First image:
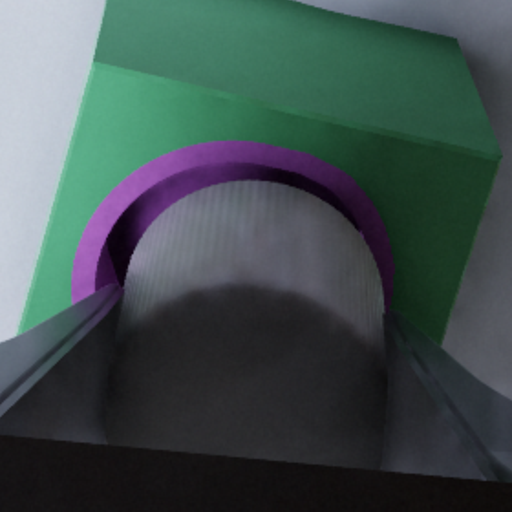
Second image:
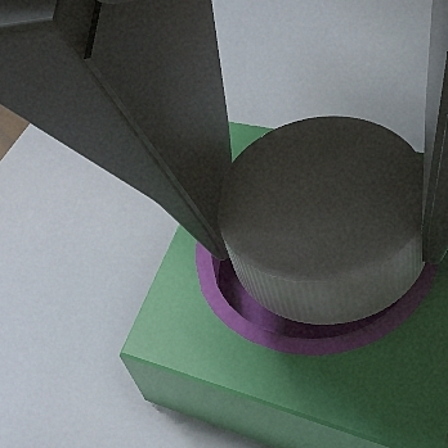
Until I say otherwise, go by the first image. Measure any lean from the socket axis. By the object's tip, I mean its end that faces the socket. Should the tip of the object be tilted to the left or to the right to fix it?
The tip should be tilted to the left.
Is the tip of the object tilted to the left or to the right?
The tip is tilted to the right.
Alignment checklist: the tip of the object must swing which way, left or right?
left
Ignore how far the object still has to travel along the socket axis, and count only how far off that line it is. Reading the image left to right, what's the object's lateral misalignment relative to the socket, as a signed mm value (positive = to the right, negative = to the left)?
+3.6 mm
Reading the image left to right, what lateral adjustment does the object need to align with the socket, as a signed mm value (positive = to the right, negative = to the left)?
-3.6 mm
